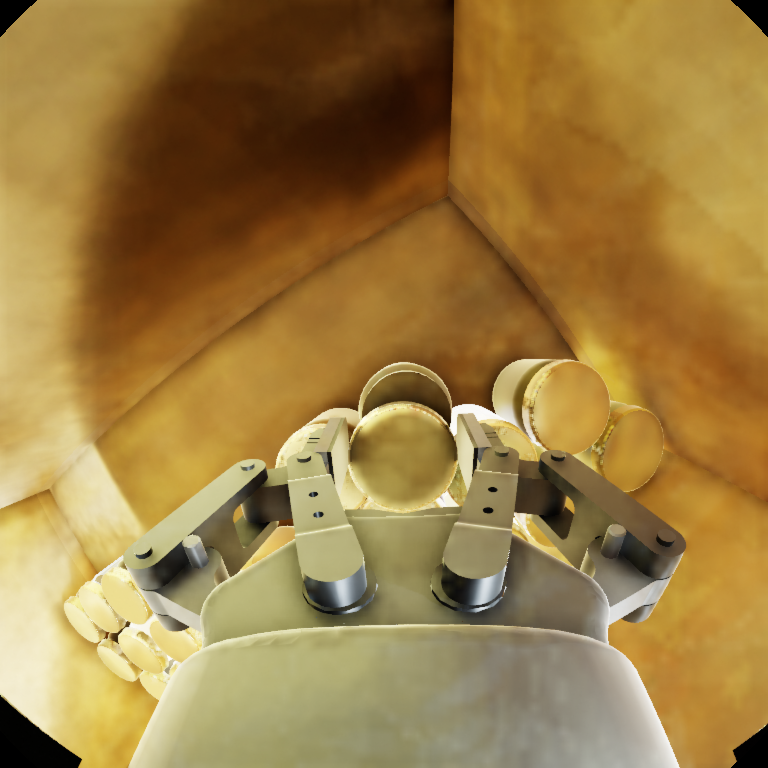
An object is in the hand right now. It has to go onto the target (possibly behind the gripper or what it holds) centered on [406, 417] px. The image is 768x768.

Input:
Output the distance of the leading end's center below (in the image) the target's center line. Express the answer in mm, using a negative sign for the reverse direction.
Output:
17
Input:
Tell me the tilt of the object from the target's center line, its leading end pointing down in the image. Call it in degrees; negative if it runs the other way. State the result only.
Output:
3.5
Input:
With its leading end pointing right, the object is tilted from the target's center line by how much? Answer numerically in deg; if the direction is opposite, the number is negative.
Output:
0.8
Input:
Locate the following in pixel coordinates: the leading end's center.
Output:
(402, 455)
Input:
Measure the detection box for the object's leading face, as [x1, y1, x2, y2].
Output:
[349, 401, 456, 505]
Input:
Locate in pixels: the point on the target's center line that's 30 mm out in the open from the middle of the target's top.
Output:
(408, 429)
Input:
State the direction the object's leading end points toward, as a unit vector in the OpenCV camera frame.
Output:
[0.05, -0.01, 1.00]
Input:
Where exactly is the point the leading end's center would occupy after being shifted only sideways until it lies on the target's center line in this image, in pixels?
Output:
(407, 419)
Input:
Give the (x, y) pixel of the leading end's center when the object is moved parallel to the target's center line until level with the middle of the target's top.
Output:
(402, 452)
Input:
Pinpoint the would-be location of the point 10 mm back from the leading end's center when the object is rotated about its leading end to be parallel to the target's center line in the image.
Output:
(403, 461)
